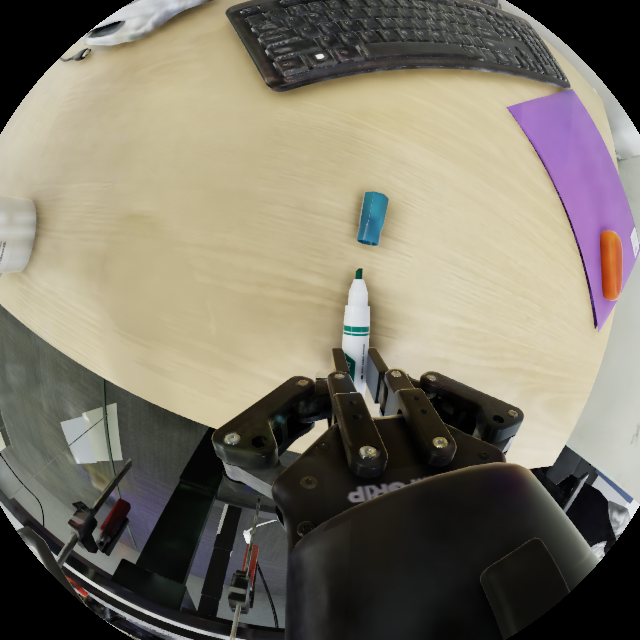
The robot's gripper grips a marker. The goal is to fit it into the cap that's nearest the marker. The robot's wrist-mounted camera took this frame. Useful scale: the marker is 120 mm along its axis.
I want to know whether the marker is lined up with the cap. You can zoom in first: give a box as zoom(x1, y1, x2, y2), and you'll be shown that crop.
zoom(320, 230, 420, 330)
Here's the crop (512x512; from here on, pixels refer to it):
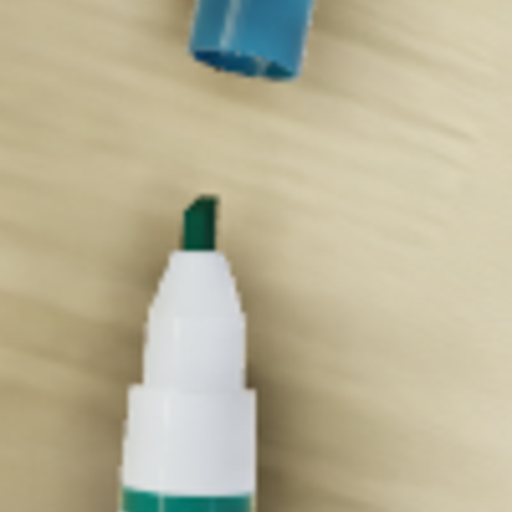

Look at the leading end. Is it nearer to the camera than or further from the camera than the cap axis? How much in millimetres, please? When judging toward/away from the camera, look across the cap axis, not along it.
Hard to tell from this view: probably between 5.0 mm nearer and 9.0 mm further. I'd look again from closer, or from another side.

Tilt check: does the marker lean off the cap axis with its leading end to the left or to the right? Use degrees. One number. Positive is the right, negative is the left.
-9.6

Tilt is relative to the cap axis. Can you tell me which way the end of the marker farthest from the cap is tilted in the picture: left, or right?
Right
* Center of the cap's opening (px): (242, 65)
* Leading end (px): (203, 194)
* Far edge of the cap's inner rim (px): (240, 74)
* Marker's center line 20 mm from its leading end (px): (197, 352)
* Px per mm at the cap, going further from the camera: 1.5
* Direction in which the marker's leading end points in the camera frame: [0.04, -0.99, -0.12]
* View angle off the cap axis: 79.0 degrees
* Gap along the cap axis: 17.0 mm
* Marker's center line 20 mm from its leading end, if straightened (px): (171, 348)
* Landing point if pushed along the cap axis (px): (229, 65)
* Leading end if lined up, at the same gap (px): (216, 195)
